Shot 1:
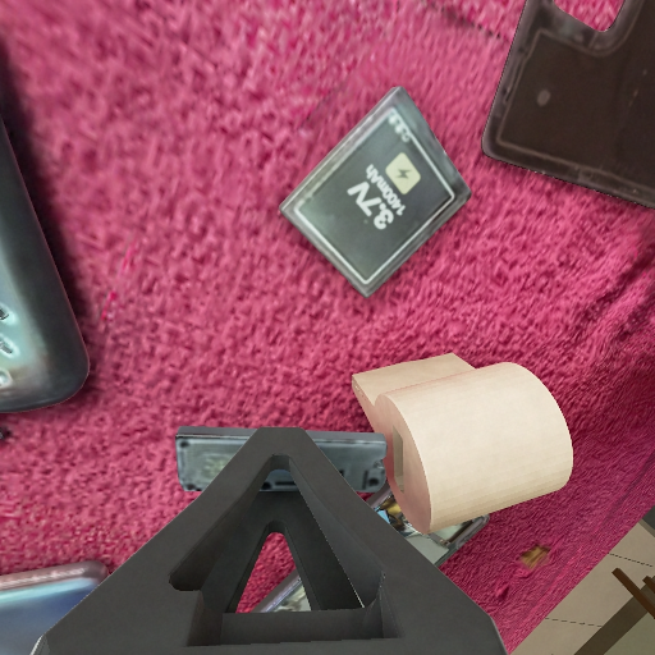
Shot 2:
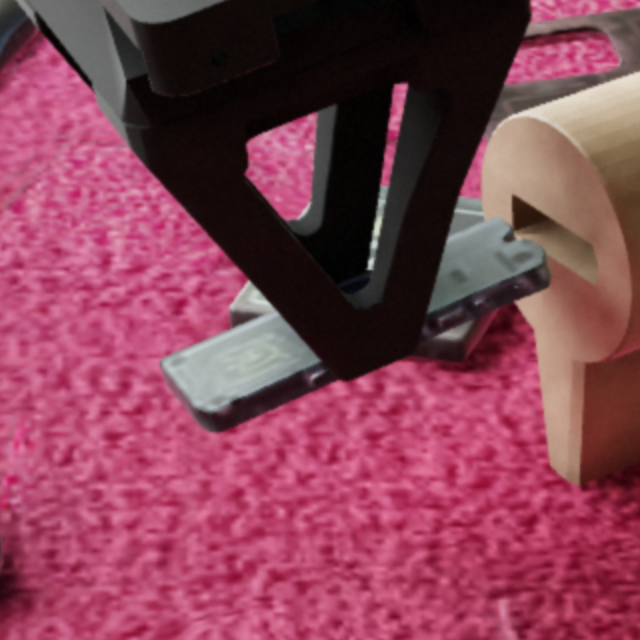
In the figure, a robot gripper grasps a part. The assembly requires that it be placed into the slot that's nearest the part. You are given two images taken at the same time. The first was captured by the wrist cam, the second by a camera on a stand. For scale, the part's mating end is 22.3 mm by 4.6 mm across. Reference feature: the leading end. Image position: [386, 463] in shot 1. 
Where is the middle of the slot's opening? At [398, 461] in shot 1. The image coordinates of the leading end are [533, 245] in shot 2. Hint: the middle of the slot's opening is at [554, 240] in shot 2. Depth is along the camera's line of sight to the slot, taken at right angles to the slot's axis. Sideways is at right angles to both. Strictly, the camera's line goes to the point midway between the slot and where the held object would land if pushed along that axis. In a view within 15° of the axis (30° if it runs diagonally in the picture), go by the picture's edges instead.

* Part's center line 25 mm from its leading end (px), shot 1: [310, 462]
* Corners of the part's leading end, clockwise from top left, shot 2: [509, 213], [552, 256], [558, 278], [514, 235]
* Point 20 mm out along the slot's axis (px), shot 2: [458, 275]
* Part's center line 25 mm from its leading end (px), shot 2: [402, 303]
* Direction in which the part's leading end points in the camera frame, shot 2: [0.87, -0.39, 0.29]
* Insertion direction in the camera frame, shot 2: [0.79, -0.30, 0.53]
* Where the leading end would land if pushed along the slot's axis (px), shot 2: [553, 238]
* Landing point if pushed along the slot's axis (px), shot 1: [398, 460]
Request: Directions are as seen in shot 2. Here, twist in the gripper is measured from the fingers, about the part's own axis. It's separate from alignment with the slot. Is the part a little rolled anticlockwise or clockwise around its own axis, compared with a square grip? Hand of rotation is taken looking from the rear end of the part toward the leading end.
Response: Anticlockwise
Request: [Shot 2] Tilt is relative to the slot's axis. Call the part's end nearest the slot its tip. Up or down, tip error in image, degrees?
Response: Up 4°
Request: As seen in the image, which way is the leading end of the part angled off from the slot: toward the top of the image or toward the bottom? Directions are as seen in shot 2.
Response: top
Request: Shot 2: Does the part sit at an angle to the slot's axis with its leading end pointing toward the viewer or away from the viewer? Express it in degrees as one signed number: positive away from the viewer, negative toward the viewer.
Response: -15
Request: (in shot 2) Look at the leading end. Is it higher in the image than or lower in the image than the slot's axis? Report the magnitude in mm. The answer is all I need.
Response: 0.3 mm higher
